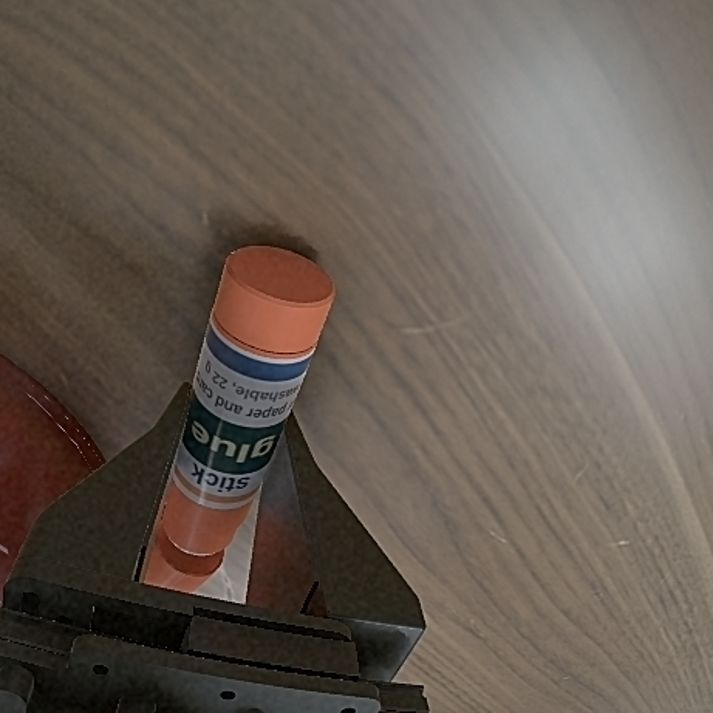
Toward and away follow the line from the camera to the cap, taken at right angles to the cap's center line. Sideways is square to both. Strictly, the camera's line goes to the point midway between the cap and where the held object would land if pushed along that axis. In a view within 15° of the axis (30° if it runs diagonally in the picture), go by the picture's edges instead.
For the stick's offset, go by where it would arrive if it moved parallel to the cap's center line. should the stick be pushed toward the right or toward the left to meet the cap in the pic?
toward the right
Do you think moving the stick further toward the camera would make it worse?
Yes
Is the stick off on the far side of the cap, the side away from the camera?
No
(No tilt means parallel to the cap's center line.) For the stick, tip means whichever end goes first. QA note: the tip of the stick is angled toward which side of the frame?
Right
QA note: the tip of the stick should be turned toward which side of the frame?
Left
